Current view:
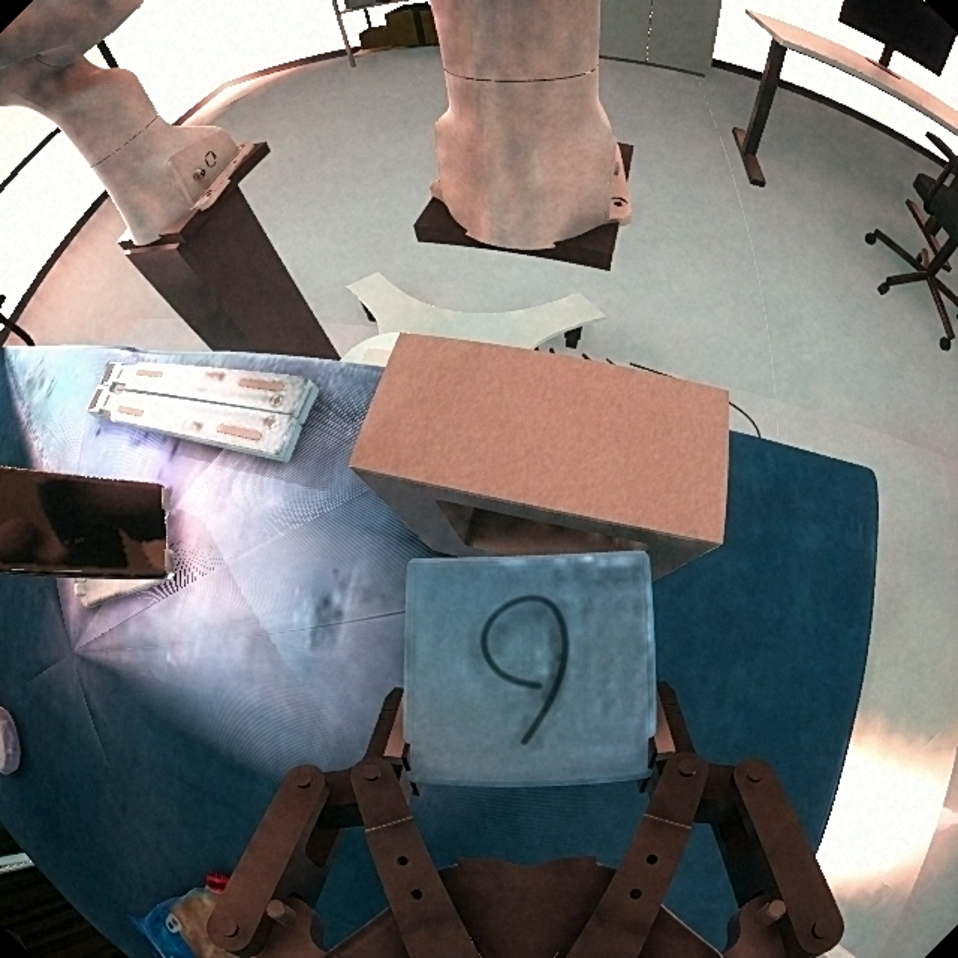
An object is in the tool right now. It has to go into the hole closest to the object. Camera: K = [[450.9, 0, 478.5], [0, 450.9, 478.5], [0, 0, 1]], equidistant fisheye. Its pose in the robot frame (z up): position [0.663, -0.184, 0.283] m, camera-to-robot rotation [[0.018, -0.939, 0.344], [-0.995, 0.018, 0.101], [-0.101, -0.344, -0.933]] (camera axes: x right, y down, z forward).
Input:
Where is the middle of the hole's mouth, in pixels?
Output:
(540, 545)
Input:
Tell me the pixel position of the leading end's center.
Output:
(529, 566)
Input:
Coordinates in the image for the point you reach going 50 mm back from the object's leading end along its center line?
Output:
(531, 706)
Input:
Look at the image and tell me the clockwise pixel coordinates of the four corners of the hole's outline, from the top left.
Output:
(433, 498), (654, 544), (612, 577), (464, 545)
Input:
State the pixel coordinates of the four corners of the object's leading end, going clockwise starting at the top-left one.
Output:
(405, 557), (651, 548), (608, 570), (449, 576)
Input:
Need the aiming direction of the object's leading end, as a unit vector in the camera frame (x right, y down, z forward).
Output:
[-0.01, -0.96, 0.29]
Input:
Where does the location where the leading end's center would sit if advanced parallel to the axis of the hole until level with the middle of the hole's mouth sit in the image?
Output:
(536, 534)
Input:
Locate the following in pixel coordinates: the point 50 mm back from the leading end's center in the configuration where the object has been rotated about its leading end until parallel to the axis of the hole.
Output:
(494, 704)
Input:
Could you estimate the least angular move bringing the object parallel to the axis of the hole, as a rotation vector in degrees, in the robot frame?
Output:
[1, 4, -15]
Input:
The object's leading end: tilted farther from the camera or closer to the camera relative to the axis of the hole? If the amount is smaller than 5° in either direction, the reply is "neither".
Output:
neither
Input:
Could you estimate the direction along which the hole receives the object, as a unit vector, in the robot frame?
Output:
[0.97, -0.23, 0.00]
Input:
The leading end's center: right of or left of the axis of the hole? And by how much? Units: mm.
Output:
left, 2 mm
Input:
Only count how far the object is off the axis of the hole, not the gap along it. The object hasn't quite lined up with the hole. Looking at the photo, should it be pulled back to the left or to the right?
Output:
It should be pulled back to the right.
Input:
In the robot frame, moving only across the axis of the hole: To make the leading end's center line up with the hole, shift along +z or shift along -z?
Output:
-z
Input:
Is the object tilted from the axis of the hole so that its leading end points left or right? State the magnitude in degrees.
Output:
left, 15°
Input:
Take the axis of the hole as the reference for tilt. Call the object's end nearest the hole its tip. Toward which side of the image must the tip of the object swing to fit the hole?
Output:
Right
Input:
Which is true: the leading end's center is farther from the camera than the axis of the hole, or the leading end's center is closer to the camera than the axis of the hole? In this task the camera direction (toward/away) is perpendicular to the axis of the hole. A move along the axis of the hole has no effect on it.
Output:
closer
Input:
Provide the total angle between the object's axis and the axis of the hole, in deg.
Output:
15°
